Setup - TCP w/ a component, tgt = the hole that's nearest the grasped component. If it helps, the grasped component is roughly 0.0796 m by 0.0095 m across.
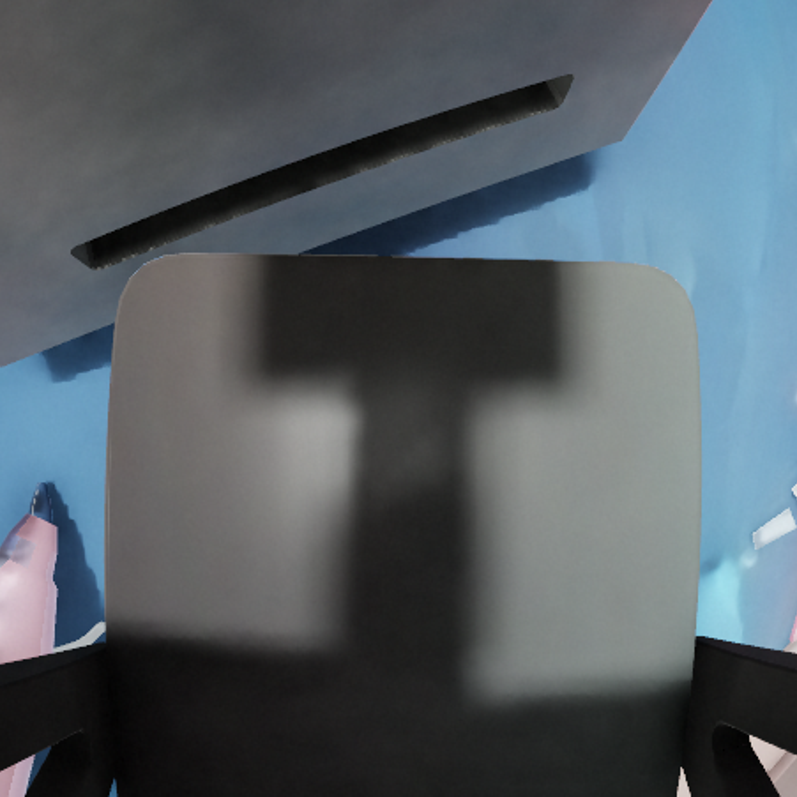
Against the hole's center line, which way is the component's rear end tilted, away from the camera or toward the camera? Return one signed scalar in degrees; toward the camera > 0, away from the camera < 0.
0
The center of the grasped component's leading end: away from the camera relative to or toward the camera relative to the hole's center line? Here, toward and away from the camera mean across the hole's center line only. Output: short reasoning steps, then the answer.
Leading end at [409, 262], hole at [329, 167]
Gap along the axis ≈ 19.1 mm
Pushed straight in, it lands at [361, 145]
Its miss has a component of 8.7 px toward the camera
Scale that way ≈ 2.99 px/mm
Offset = 8.7 / 2.99 = 2.9 mm
Final answer: Toward
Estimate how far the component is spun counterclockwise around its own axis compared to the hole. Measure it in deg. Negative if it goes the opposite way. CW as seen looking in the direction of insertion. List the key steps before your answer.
Across its leading end, its midline runs from [155, 258] to [659, 268]
Matched to the hole, that would run from [154, 257] to [658, 269]
So it's rolled about 1° counterclockwise
Final answer: +1
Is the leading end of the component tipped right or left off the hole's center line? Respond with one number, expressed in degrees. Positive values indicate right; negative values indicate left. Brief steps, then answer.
Leading end at [409, 262]
50 mm back along its center line: [402, 634]
If it were straight, that would be at [548, 608]
The difference has a component of 145.7 px left
At about 7.69 px/mm, that's 145.7 / 7.69 = 18.9 mm
Its rear end leans asin(18.9 / 50) = 22° that way, so its leading end points right
Final answer: +22
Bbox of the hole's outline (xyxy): [65, 71, 576, 272]
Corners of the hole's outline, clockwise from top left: [65, 250], [576, 71], [561, 107], [95, 272]
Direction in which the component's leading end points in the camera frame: [0.02, -0.97, 0.22]
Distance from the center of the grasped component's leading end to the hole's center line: 6.3 mm
